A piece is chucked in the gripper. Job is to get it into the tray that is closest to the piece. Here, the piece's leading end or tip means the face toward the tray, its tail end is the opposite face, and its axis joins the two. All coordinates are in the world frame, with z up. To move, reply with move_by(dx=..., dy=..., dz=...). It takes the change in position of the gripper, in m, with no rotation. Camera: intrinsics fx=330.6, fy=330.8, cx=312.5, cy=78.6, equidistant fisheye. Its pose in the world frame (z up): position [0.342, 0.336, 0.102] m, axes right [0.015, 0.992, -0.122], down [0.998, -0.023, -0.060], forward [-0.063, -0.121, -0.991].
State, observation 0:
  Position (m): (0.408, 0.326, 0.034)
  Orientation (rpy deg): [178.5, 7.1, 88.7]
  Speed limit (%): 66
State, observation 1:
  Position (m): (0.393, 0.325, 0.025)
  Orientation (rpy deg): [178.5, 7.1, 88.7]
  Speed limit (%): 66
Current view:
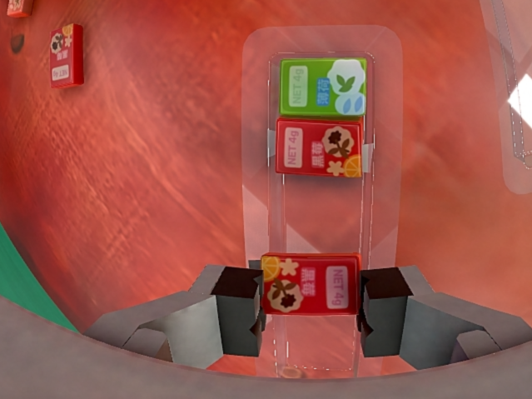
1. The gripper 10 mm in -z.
move_by(dx=0.000, dy=0.000, dz=-0.010)
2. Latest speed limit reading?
66%
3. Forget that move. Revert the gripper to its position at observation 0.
move_by(dx=0.015, dy=0.001, dz=0.009)
